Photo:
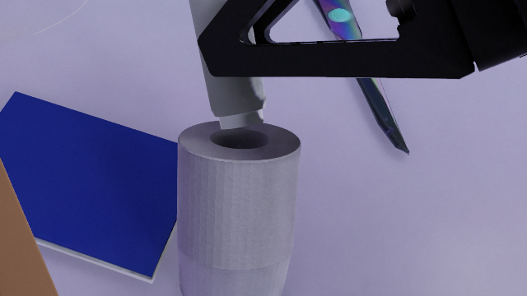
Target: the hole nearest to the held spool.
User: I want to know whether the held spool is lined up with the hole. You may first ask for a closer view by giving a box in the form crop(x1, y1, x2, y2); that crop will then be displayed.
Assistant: crop(150, 0, 350, 200)
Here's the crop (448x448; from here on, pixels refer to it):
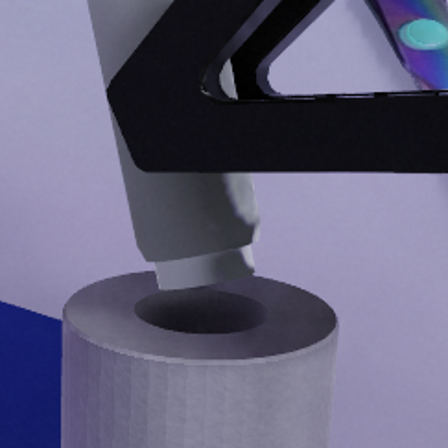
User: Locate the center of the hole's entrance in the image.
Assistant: [201, 310]
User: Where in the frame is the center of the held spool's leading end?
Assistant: [207, 281]
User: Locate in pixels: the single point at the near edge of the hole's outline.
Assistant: [200, 334]
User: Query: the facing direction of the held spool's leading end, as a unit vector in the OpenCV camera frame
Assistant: [0.19, 0.97, 0.14]
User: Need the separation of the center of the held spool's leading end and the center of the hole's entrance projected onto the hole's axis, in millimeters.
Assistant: 5 mm
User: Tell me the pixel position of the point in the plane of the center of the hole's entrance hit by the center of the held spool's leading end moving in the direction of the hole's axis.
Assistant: [206, 311]
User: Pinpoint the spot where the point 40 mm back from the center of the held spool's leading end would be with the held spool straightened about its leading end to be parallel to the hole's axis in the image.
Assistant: [220, 6]
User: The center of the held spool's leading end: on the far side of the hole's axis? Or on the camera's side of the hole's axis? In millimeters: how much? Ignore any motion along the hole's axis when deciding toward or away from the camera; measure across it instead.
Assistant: 0 mm
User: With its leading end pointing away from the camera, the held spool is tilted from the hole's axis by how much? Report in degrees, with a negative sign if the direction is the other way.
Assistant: -12
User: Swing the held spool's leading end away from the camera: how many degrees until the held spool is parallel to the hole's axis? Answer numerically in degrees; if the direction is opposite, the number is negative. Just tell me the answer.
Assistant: 12
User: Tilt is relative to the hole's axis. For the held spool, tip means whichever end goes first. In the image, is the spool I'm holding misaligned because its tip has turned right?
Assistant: Yes
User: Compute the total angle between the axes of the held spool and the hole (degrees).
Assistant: 18 deg
